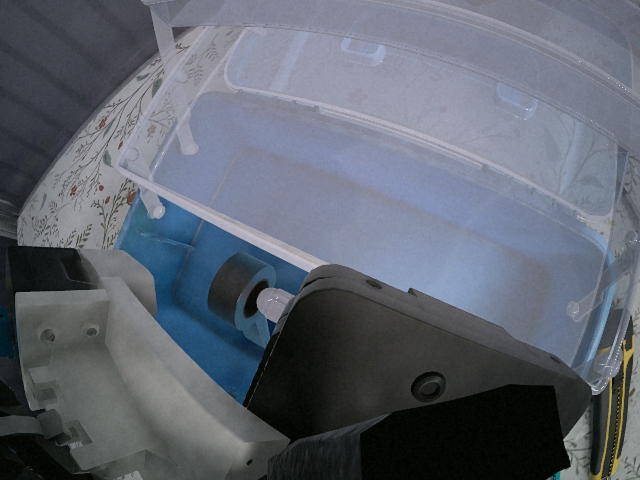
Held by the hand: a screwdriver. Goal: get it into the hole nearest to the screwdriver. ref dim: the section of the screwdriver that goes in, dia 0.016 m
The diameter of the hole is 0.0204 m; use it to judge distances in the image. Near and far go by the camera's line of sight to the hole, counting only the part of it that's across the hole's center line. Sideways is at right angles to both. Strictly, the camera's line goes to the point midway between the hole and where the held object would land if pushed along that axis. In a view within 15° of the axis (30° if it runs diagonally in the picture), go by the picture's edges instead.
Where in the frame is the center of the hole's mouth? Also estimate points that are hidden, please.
(256, 298)
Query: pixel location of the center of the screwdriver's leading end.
(258, 295)
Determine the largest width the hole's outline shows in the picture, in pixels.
40
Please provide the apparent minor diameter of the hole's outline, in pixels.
15
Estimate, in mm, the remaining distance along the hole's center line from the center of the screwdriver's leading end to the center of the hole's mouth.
1.7 mm
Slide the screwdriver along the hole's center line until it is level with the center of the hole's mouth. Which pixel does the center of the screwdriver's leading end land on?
(256, 294)
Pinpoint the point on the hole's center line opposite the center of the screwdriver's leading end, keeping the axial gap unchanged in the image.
(259, 300)
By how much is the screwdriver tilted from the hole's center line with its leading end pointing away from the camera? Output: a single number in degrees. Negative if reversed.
-10
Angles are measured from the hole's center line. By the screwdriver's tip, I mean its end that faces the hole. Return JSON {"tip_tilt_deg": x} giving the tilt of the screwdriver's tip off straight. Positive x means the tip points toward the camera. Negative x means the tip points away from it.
{"tip_tilt_deg": 10}
